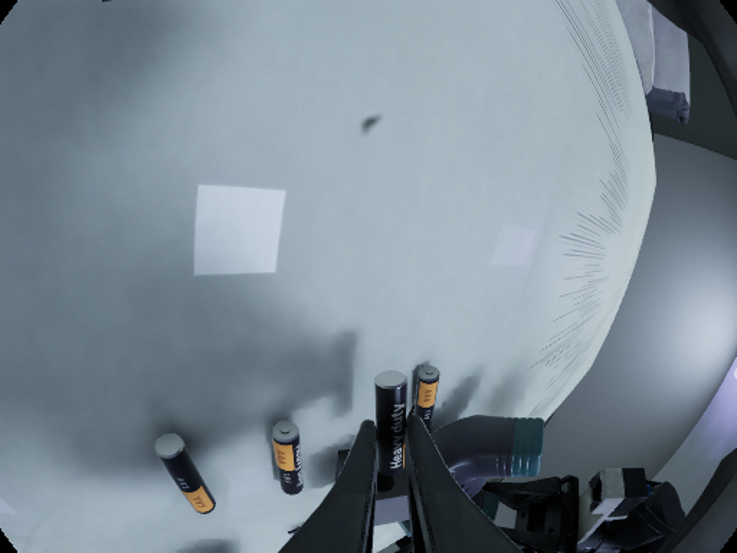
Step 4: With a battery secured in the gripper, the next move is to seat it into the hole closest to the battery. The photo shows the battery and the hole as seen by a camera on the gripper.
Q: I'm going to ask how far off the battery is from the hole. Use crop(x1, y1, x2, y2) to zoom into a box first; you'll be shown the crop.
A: crop(330, 380, 500, 550)
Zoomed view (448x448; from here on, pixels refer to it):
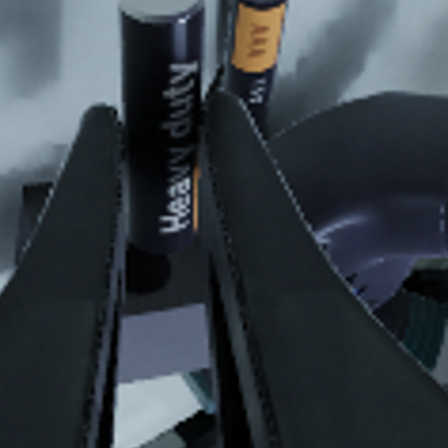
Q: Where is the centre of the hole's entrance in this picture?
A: (140, 267)
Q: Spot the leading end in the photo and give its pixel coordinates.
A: (161, 235)
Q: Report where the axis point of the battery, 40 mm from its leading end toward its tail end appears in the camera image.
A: (161, 23)
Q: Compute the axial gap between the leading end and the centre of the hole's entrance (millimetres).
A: 19 mm
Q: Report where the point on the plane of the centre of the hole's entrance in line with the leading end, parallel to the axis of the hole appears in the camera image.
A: (140, 293)
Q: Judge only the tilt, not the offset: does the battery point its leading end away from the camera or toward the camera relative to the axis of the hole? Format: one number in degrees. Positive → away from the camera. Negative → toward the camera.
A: -4
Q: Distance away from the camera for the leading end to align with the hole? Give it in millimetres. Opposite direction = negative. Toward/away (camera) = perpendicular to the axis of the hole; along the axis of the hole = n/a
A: 5
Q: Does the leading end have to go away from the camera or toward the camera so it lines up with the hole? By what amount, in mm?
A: away, 5 mm
